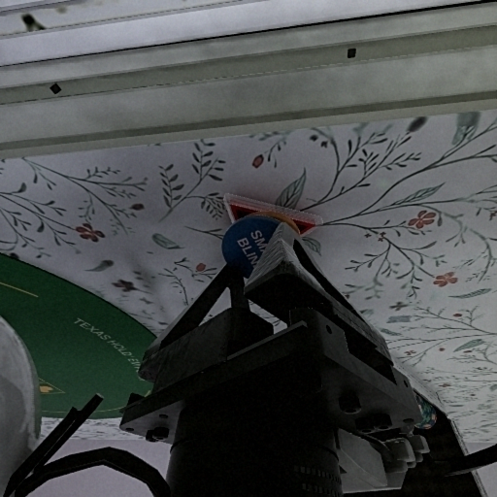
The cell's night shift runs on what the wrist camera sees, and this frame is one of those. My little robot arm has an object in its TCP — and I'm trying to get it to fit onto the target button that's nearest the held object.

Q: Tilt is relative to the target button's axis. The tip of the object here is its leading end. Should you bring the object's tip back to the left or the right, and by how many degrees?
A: The left, 8°

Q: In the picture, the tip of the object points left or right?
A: right

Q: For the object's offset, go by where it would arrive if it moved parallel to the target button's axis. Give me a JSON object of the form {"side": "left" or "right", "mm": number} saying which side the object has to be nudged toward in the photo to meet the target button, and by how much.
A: {"side": "right", "mm": 3.7}

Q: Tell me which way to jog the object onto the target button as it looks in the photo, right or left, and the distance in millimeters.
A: Right, 3.7 millimeters

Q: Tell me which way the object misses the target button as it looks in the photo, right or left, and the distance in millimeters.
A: Left, 3.7 millimeters

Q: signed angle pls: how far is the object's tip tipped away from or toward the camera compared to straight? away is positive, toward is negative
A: +9°

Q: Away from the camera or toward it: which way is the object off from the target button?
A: toward

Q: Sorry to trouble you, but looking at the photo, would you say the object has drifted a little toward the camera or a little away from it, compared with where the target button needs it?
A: toward
